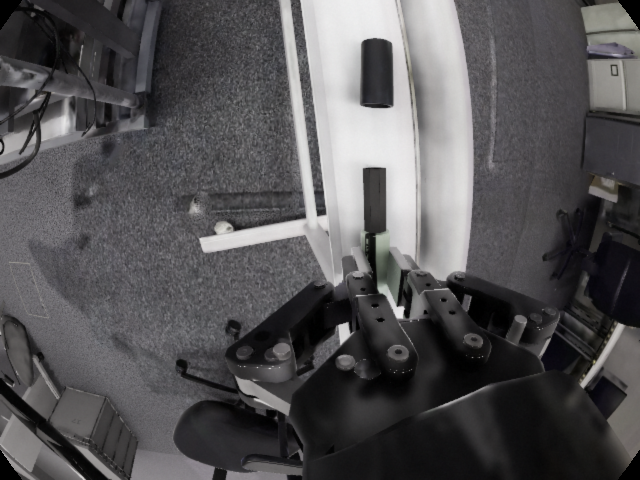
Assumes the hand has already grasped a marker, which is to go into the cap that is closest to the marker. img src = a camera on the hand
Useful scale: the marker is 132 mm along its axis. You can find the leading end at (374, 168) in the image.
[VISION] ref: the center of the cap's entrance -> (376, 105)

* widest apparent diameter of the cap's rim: 27 px
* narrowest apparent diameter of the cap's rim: 4 px

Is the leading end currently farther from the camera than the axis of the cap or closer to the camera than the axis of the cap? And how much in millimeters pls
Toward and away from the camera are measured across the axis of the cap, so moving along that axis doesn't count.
Hard to tell from this view: somewhere between 7 mm closer and 9 mm farther. A closer look or another angle would help.
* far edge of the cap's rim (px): (376, 107)
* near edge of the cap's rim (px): (376, 103)
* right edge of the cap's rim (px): (390, 106)
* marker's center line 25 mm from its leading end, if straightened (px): (371, 211)
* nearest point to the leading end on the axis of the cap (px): (374, 167)

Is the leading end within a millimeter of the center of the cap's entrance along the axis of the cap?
no
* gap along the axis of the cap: 36 mm

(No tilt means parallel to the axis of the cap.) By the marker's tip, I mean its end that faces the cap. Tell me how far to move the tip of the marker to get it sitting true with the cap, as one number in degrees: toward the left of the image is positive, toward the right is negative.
-5°
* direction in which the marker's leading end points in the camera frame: [-0.07, -0.94, -0.33]
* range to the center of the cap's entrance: 15.3 cm
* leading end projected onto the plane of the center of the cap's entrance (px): (376, 105)
